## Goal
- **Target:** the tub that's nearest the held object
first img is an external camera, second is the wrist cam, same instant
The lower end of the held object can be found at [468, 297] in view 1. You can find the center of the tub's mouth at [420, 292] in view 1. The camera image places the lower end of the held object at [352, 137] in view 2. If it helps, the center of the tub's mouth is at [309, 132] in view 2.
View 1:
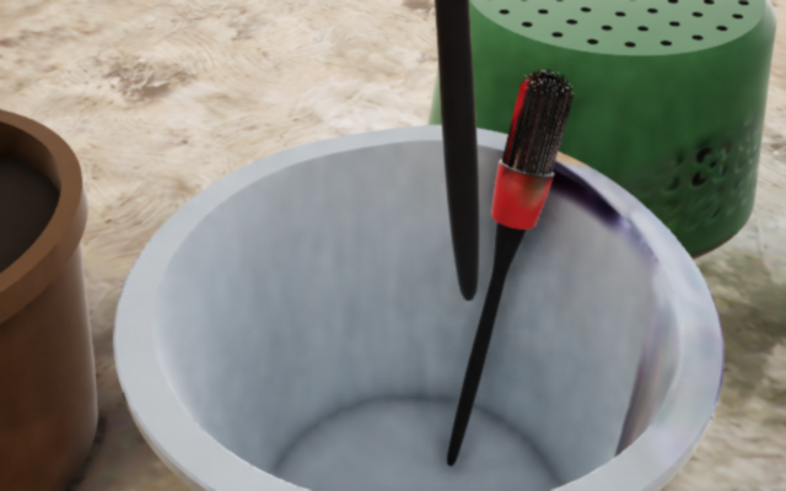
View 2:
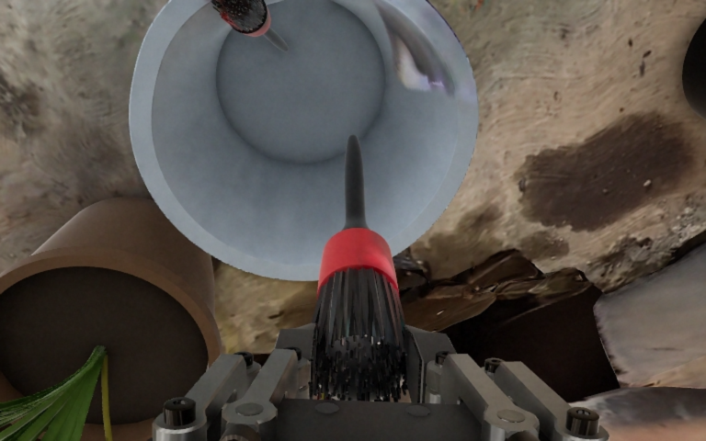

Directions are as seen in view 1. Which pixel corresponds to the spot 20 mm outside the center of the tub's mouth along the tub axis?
[421, 252]

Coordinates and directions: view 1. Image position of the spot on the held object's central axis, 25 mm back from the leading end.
[465, 239]

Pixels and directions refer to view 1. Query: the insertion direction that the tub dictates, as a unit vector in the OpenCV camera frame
[0.00, 0.78, 0.62]

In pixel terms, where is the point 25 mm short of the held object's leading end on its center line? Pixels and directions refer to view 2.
[353, 152]

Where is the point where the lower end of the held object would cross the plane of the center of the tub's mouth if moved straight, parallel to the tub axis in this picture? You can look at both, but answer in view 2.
[350, 128]

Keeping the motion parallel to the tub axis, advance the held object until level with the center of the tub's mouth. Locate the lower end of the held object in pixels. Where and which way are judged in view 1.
[466, 332]

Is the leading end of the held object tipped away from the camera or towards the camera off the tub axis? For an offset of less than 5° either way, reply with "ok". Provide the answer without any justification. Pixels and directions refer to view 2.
ok

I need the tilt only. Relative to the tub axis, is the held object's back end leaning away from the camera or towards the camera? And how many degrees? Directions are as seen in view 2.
1° away

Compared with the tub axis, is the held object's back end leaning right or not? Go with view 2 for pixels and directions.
no

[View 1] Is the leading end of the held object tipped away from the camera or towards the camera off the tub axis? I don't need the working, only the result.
towards

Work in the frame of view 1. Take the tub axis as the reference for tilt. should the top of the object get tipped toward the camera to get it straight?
yes
